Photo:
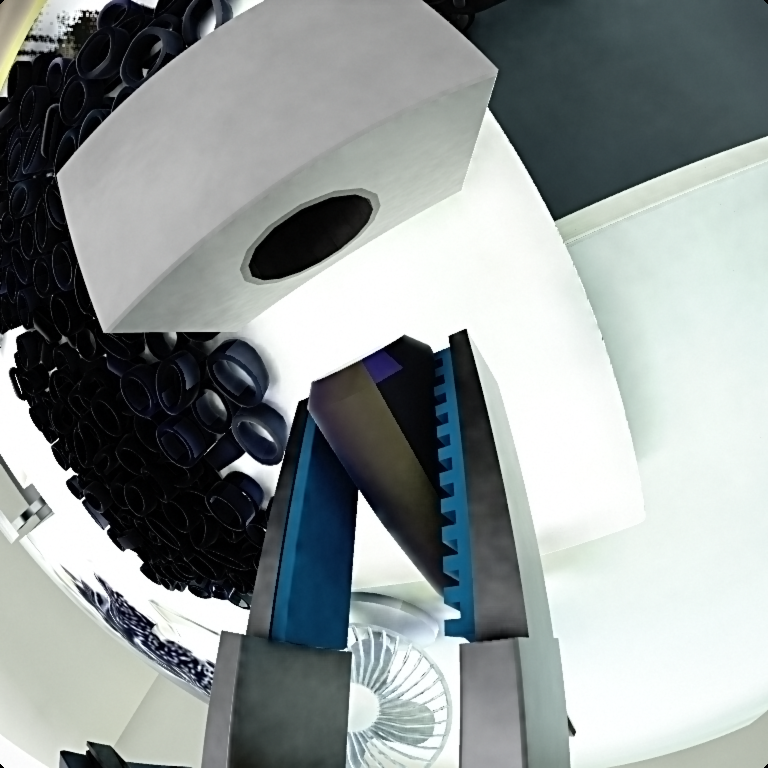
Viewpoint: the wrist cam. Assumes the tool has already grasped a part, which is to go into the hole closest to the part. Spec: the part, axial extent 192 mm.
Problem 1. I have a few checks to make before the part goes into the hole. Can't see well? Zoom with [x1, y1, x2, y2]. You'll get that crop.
[90, 70, 560, 540]
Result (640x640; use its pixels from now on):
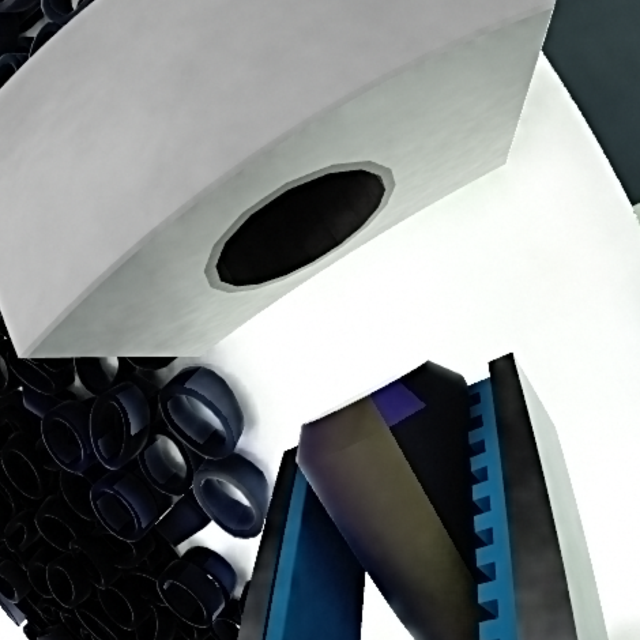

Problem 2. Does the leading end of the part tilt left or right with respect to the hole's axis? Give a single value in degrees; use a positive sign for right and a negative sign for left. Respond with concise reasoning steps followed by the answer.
Leading end at [362, 389]
30 mm back along its center line: [462, 567]
If it were straight, that would be at [472, 569]
The difference has a component of 8.5 px left
At about 6.82 px/mm, that's 8.5 / 6.82 = 1.2 mm
Its back end leans asin(1.2 / 30) = 2° that way, so its leading end points right
=> 2

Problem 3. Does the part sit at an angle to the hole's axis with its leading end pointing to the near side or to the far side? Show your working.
If it were straight, the part would be seen about 88° from end-on
It's seen about 93° from end-on
Its back end leans 93 - 88 = 5° to the far side, so its leading end points to the near side
=> Near side

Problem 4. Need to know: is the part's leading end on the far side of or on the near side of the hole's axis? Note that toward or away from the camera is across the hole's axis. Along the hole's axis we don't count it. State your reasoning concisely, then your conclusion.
Leading end at [362, 389], hole at [303, 232]
Gap along the axis ≈ 25.1 mm
Pushed straight in, it lands at [272, 239]
Its miss has a component of 9.4 px to the near side
Scale that way ≈ 2.42 px/mm
Offset = 9.4 / 2.42 = 3.9 mm
=> Near side
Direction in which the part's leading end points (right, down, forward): [-0.48, -0.87, -0.15]
